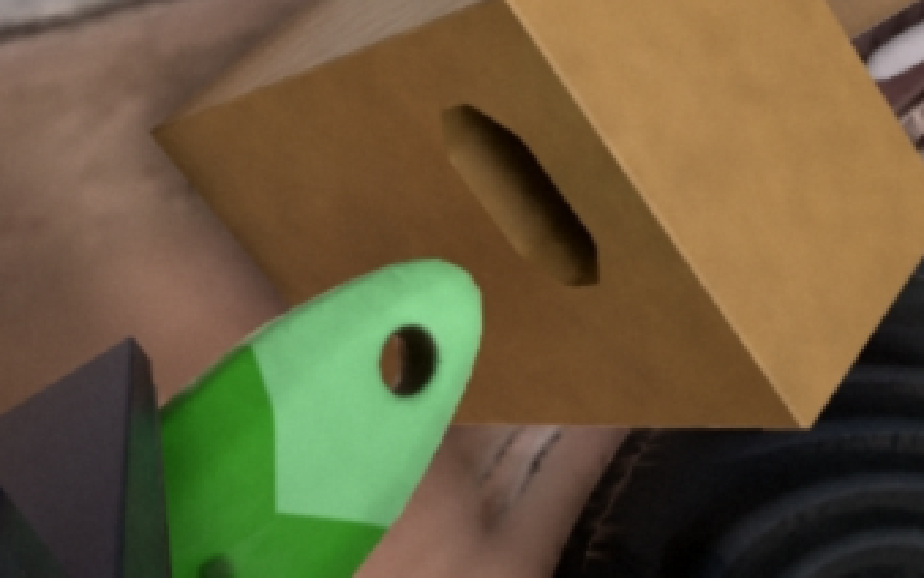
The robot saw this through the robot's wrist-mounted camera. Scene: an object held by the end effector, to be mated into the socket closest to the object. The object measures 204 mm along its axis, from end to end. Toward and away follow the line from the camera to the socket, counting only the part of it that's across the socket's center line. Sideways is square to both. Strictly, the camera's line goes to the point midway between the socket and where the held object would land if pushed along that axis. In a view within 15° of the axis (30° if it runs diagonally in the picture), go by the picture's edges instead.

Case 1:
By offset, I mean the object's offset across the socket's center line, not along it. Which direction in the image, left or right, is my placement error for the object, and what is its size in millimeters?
Right, 2 mm
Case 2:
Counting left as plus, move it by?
2 mm
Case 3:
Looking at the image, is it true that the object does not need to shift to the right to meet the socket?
Yes
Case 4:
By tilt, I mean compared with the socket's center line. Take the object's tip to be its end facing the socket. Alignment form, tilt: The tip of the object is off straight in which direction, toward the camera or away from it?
The tip is off straight by 6° away from the camera.
